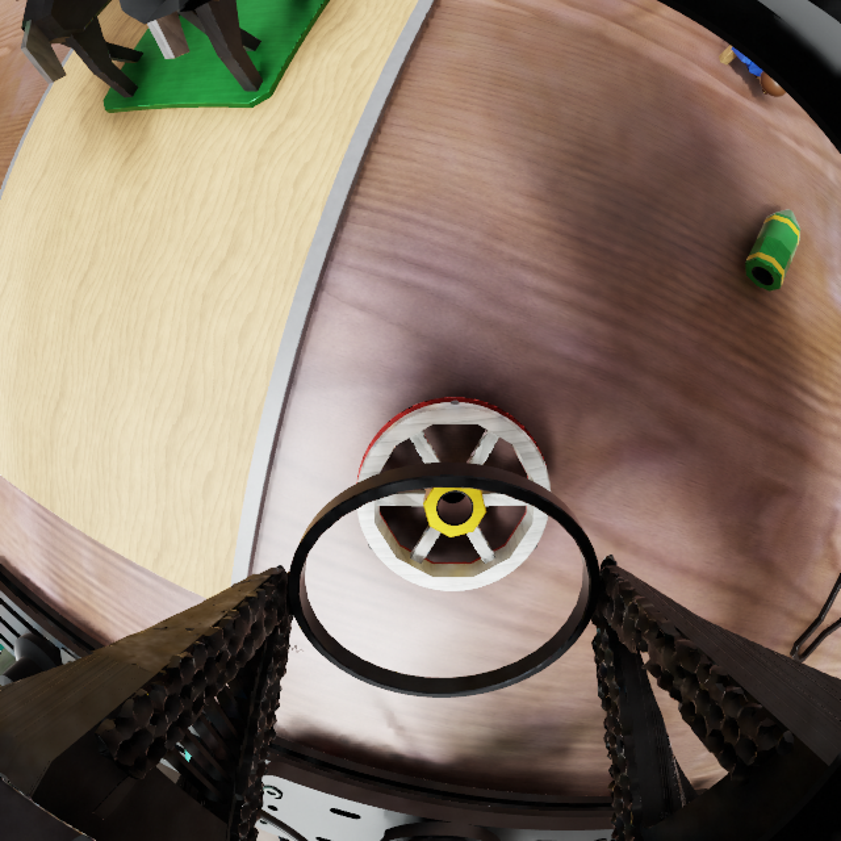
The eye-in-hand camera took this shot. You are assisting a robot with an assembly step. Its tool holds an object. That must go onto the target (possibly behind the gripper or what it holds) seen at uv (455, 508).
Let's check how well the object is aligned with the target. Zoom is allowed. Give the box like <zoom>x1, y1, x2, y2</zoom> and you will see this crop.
<zoom>230, 340, 710, 820</zoom>
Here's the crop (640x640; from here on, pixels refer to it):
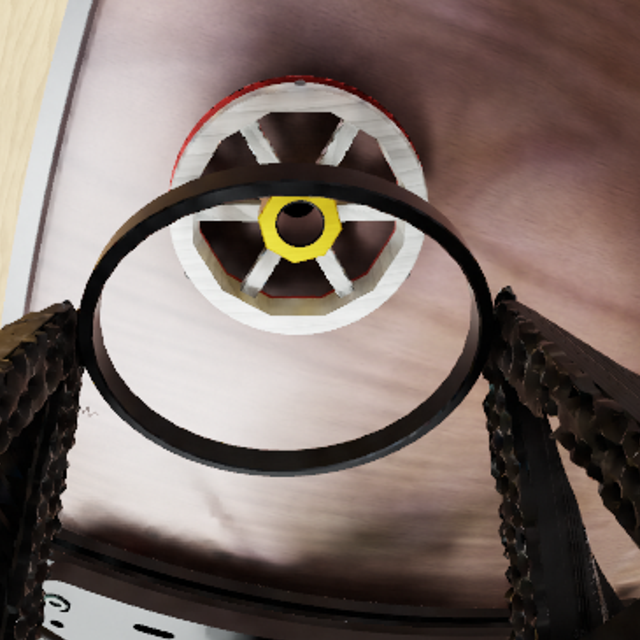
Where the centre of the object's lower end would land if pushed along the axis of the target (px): (284, 263)
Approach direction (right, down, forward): [0.04, -0.09, 0.99]
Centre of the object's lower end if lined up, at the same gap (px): (308, 292)
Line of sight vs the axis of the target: 17 deg
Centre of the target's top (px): (300, 224)
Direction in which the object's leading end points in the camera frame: [0.03, -0.34, 0.94]
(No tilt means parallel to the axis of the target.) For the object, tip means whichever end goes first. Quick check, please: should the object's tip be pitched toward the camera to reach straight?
No
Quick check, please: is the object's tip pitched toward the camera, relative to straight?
Yes
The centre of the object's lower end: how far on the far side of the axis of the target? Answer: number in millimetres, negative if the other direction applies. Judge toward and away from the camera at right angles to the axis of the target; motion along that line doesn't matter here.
9.7
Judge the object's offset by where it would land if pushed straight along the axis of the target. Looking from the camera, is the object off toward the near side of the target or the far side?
Far side
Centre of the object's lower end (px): (286, 342)
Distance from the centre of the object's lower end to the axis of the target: 10.6 mm
